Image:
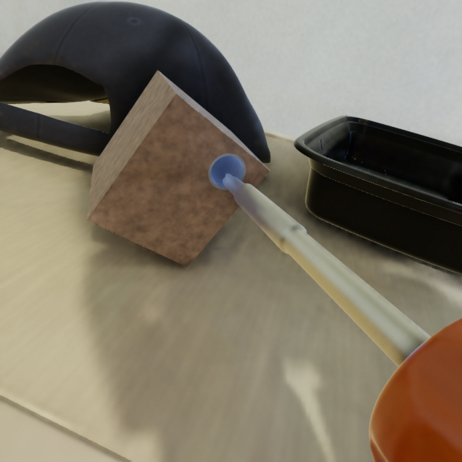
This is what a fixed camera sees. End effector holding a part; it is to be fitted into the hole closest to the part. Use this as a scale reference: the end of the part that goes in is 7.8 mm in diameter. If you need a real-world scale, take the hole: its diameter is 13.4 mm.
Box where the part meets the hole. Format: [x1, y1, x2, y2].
[190, 130, 290, 230]
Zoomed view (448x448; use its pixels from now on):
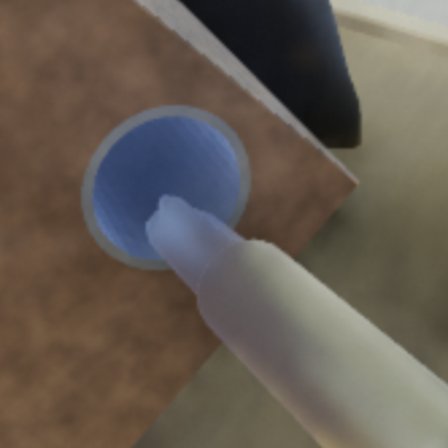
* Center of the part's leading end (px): [161, 211]
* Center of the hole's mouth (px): [167, 190]
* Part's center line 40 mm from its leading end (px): [343, 379]
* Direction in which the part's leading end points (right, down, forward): [-0.30, -0.41, 0.86]
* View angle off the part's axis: 23 degrees
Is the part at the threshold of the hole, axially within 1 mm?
Yes
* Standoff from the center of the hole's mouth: 0.7 mm
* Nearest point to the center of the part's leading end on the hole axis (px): [169, 193]
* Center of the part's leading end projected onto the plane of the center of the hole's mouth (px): [159, 207]
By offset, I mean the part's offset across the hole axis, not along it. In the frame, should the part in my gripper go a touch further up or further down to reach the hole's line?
up
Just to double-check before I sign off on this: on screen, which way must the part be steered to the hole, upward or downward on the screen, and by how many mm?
Upward, 1.6 mm
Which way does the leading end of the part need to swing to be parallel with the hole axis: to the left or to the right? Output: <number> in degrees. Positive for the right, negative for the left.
+1
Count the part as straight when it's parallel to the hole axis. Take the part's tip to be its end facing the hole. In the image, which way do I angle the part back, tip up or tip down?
Tip up
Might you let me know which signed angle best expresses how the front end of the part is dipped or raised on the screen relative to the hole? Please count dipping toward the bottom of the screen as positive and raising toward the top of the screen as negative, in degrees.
+8°
